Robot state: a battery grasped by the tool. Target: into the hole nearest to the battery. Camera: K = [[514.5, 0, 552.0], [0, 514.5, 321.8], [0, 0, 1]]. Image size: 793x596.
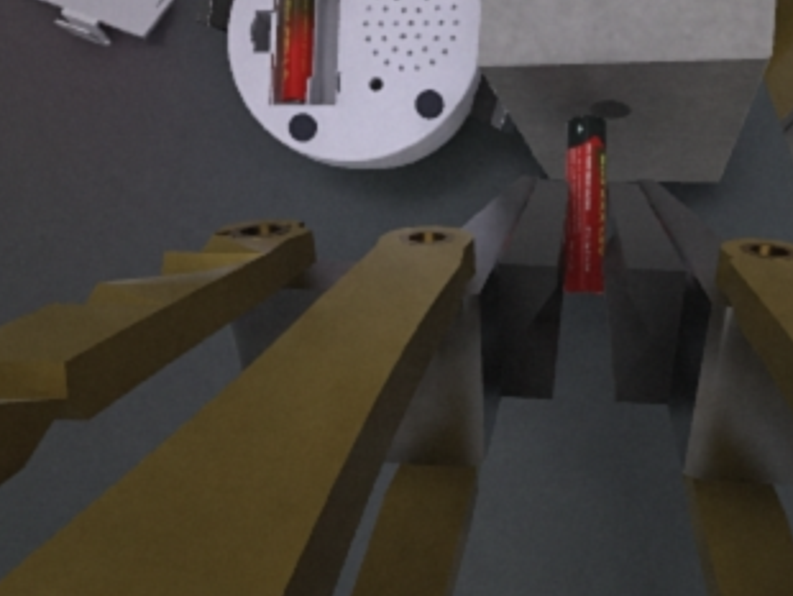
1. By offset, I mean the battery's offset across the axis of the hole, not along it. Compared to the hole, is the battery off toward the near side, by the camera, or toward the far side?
Toward the near side, 7.7 mm.

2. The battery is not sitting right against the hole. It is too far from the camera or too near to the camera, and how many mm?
Too near to the camera, by 7.7 mm.

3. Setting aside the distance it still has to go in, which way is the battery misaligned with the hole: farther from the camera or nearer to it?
Nearer

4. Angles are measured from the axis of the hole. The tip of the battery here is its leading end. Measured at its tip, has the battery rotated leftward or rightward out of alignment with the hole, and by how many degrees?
Leftward, 3.3°

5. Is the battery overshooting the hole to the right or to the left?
left
